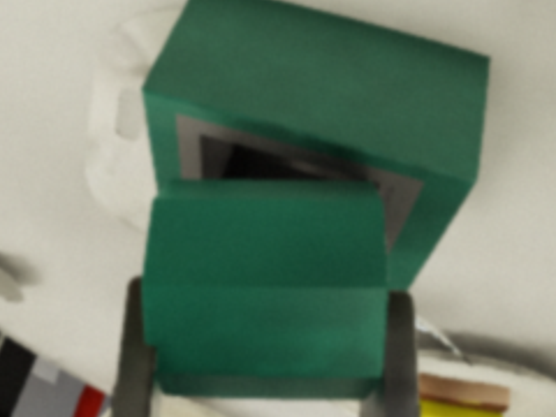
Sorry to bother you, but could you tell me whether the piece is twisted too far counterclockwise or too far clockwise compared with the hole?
Counterclockwise
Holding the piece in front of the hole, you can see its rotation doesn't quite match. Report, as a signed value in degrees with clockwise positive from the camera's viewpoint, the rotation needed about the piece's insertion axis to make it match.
+5 degrees
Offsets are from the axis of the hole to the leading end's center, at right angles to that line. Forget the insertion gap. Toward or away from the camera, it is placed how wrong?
Too much toward the camera
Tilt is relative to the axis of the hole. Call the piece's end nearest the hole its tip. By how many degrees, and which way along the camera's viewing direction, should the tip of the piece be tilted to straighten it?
3° toward the camera
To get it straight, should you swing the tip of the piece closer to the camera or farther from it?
closer
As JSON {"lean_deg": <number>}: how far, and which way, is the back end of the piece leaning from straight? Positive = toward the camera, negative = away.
{"lean_deg": 3}
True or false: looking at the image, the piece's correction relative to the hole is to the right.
True
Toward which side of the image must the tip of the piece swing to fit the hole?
Right
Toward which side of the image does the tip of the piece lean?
Left
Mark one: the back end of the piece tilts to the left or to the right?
right
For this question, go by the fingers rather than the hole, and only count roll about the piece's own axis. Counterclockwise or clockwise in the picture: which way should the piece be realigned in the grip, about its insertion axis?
clockwise
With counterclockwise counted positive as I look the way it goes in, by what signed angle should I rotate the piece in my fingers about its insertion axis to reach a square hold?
-7°
